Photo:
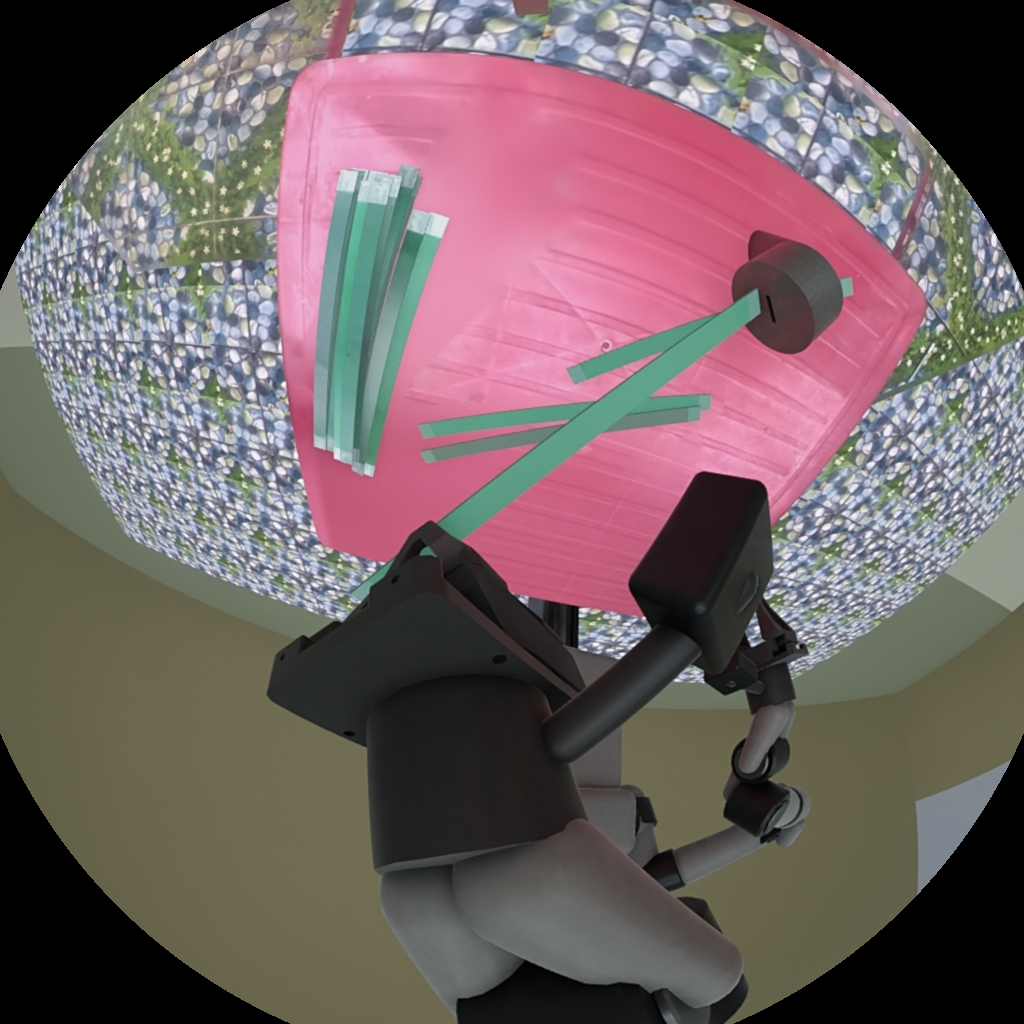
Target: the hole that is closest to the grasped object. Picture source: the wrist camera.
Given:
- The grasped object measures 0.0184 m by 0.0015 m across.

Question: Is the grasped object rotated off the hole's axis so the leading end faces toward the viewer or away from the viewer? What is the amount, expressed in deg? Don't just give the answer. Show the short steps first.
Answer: Leading end at (758, 300)
50 mm back along its center line: (714, 332)
If it were straight, that would be at (713, 332)
The difference has a component of 0.9 px toward the viewer
At about 0.98 px/mm, that's 0.9 / 0.98 = 0.9 mm
Its back end leans asin(0.9 / 50) = 1° that way, so its leading end points away from the viewer
Final answer: Away, 1°

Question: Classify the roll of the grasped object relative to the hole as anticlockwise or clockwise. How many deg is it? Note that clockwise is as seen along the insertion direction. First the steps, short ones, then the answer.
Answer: Across its leading end, its midline runs from (756, 288) to (759, 312)
Matched to the hole, that would run from (754, 288) to (761, 313)
So it's rolled about 9° clockwise
Final answer: Clockwise, 9°

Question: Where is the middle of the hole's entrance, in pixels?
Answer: (771, 309)

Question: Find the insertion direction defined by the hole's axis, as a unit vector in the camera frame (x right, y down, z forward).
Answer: [0.79, -0.61, -0.03]

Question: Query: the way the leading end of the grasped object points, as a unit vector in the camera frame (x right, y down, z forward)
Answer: [0.79, -0.61, -0.01]

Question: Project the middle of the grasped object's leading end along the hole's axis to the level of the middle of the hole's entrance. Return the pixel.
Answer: (764, 296)

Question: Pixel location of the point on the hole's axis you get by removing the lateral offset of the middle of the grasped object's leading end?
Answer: (764, 314)

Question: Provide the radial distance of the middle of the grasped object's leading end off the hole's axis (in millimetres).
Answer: 9.7 mm
